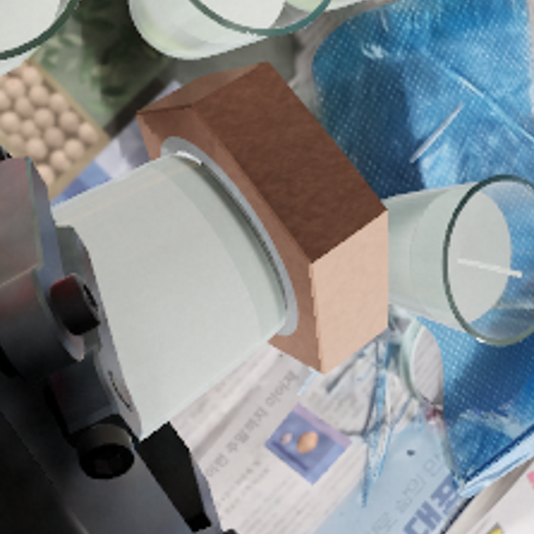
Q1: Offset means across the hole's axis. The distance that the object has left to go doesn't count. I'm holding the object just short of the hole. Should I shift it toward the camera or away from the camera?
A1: I should shift it away from the camera.
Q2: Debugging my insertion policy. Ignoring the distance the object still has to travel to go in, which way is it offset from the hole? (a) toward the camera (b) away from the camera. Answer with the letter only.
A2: a
